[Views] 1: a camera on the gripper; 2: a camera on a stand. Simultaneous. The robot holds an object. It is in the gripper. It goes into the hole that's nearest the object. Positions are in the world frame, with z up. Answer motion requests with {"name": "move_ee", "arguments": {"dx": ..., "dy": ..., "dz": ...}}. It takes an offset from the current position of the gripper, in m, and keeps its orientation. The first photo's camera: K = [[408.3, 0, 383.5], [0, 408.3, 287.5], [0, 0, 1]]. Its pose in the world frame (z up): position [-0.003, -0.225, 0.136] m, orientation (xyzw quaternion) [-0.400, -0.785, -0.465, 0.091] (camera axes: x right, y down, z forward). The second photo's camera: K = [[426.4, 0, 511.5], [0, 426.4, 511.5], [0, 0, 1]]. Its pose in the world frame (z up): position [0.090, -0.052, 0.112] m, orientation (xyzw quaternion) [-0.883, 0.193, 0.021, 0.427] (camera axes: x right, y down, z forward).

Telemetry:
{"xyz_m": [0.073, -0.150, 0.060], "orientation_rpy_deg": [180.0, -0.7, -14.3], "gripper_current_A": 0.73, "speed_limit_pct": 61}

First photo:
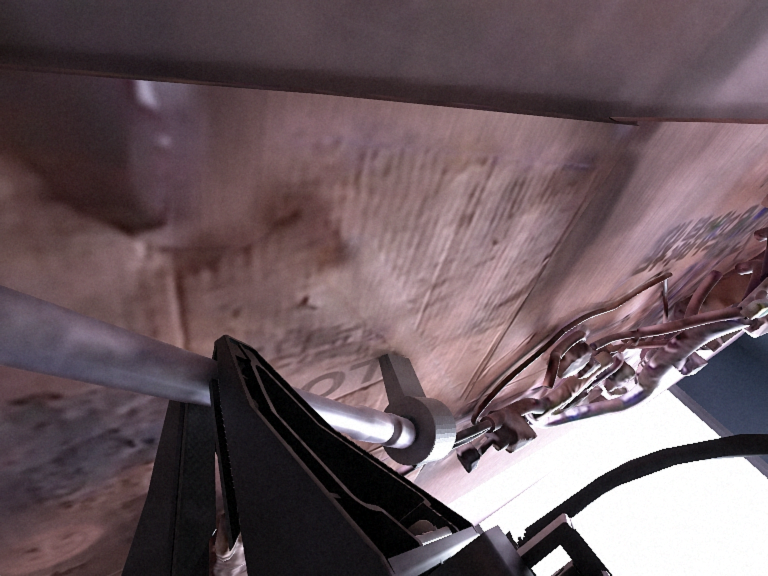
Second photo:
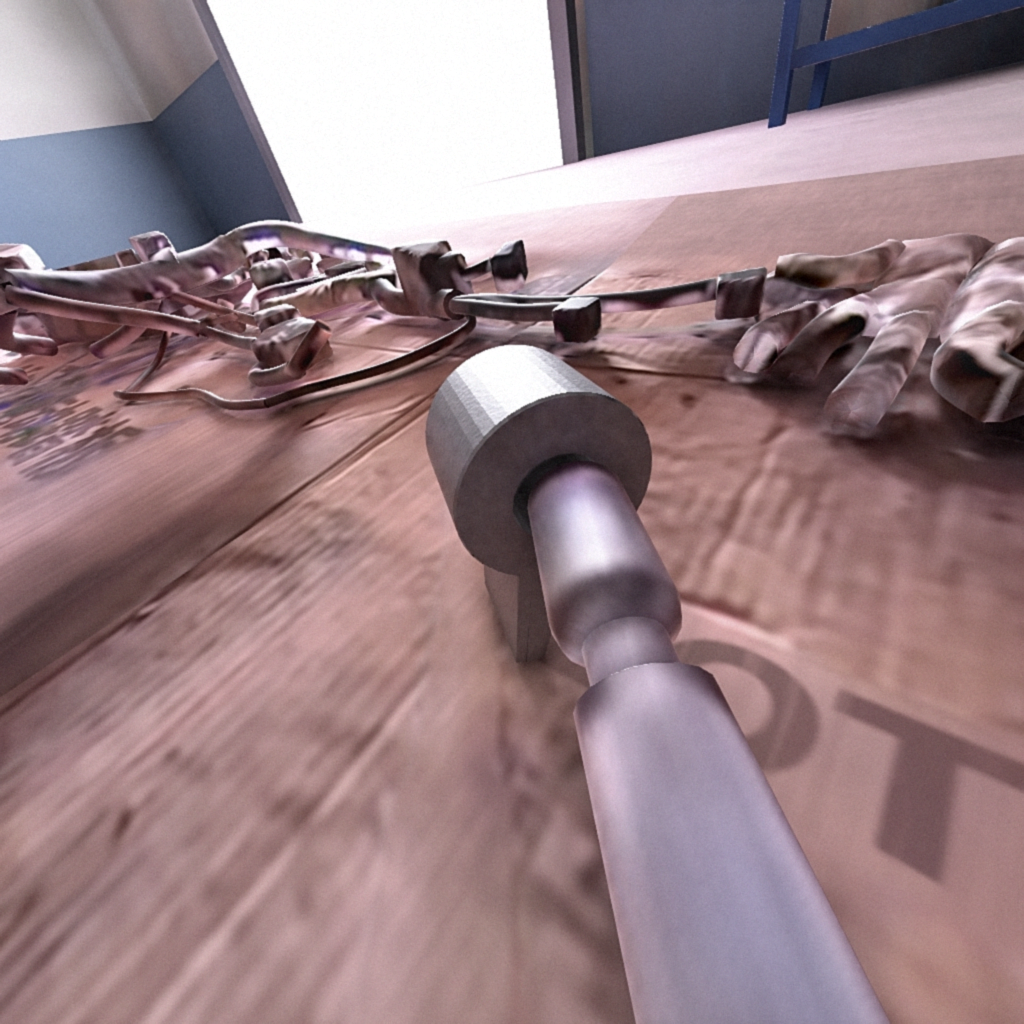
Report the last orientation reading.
[180.0, -0.7, -14.3]

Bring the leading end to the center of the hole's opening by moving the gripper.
{"name": "move_ee", "arguments": {"dx": -0.002, "dy": 0.003, "dz": -0.001}}
